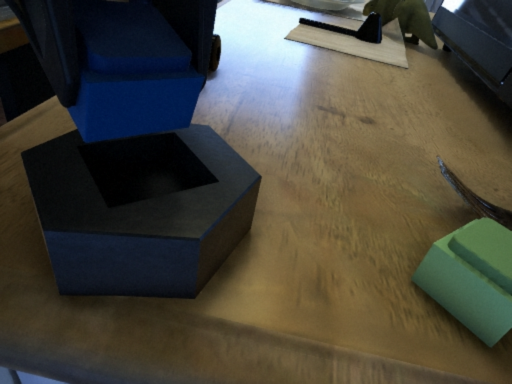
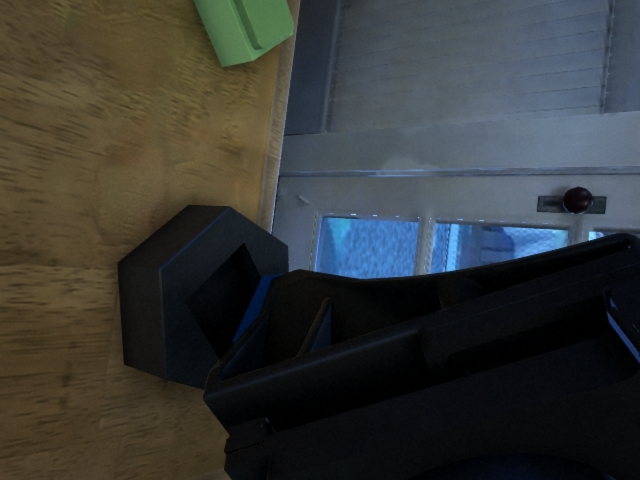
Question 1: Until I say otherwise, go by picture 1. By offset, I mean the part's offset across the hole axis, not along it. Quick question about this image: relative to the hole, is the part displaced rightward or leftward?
It's displaced leftward.
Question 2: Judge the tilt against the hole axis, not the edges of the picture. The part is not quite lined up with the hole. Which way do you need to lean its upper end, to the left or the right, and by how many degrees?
To the left, 8°
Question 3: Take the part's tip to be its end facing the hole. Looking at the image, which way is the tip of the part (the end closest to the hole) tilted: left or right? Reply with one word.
left
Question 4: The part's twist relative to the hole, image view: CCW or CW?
CCW
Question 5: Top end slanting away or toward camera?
toward
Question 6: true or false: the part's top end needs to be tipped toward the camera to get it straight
false
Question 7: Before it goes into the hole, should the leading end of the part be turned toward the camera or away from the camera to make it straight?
toward
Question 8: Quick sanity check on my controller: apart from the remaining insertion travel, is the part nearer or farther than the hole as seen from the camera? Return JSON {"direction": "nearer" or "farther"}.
{"direction": "farther"}
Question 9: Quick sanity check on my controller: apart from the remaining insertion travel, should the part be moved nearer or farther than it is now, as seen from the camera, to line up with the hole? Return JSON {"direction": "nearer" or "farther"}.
{"direction": "nearer"}
